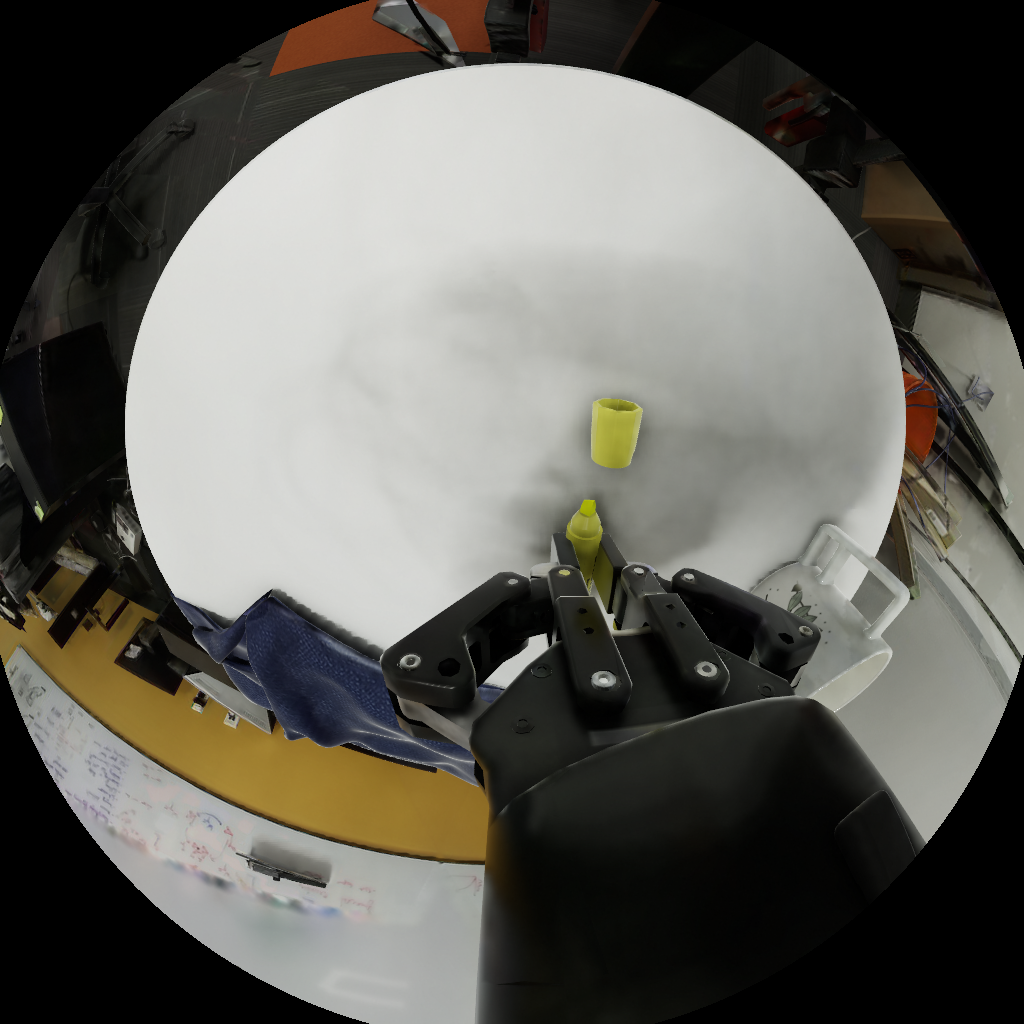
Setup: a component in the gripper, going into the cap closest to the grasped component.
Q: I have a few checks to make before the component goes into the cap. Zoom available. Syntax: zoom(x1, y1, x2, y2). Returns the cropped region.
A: zoom(520, 380, 670, 530)
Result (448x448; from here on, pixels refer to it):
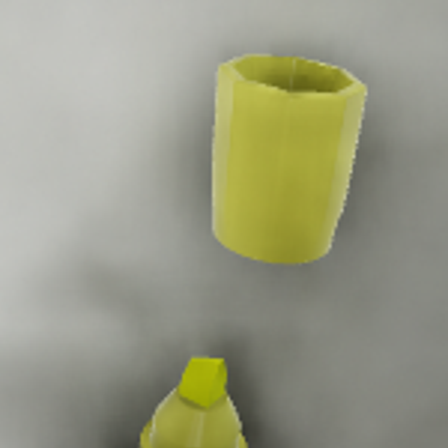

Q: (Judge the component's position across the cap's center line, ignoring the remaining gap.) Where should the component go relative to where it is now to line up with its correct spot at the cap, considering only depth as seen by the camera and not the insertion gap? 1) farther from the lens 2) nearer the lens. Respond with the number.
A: 1

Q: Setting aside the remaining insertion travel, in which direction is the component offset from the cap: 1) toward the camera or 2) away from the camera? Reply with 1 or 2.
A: 1

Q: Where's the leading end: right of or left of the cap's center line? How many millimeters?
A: 6.1 mm left

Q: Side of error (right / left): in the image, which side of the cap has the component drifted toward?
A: Left

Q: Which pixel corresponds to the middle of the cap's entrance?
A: x=271, y=237

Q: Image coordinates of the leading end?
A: x=210, y=355

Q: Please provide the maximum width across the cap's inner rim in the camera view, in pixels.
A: 107

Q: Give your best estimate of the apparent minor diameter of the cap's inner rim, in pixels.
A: 45

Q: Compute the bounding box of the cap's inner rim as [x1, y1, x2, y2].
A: [218, 215, 324, 262]

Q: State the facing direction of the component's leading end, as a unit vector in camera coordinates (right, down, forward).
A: [0.00, -0.80, -0.60]

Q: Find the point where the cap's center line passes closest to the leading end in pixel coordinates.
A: x=256, y=340

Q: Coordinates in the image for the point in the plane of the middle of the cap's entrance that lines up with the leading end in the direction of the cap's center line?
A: x=224, y=250
